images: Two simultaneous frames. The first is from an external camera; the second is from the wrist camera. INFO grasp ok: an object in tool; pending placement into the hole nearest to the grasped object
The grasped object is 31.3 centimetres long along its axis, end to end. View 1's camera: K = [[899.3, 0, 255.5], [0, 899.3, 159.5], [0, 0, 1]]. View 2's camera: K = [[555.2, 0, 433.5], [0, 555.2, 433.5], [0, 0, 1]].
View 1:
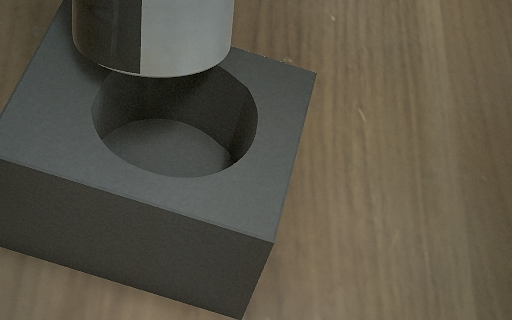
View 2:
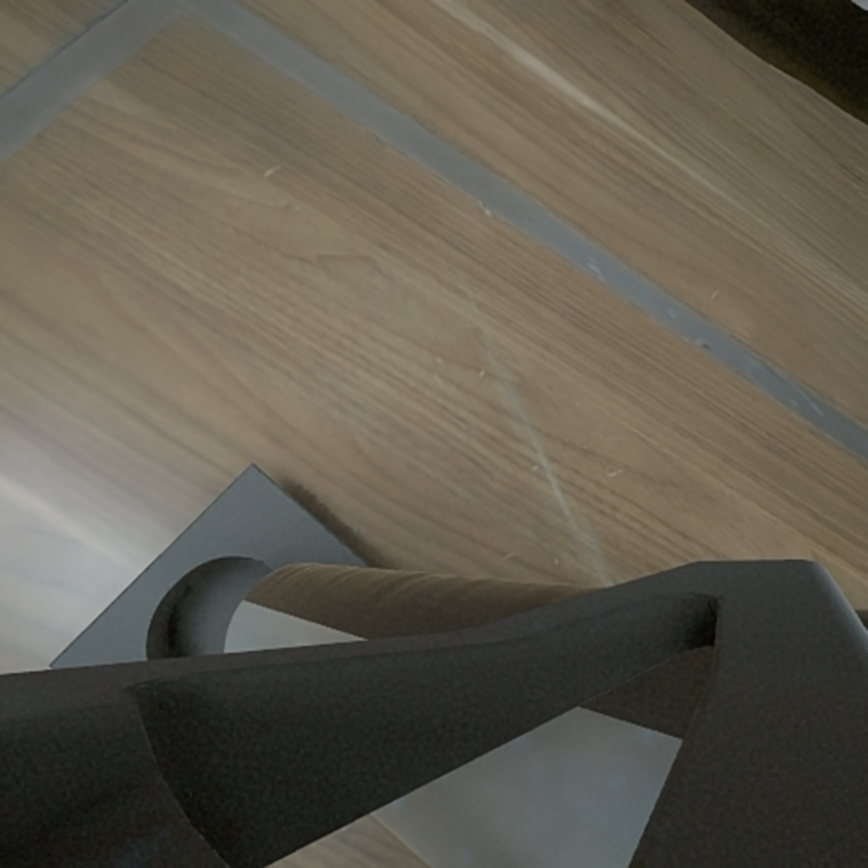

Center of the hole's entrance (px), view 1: x=177, y=111
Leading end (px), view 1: x=152, y=42
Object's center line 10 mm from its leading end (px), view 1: x=153, y=11
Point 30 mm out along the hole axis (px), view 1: x=192, y=39
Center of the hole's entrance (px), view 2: x=228, y=636
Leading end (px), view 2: x=298, y=638
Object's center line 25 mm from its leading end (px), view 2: x=329, y=650
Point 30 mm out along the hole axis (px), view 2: x=217, y=647
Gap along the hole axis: 7.0 mm
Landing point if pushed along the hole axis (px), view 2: x=297, y=635
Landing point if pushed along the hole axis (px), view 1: x=149, y=58
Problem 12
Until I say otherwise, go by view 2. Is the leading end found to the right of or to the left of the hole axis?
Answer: Right
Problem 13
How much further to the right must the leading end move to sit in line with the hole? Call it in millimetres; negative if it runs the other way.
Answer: -21.6
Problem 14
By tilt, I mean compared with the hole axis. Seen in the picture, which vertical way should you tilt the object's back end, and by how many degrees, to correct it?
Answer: Up, 3°
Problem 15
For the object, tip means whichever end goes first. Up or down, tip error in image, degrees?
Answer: Up 3°
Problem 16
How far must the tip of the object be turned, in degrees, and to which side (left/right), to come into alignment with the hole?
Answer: 19 degrees, right
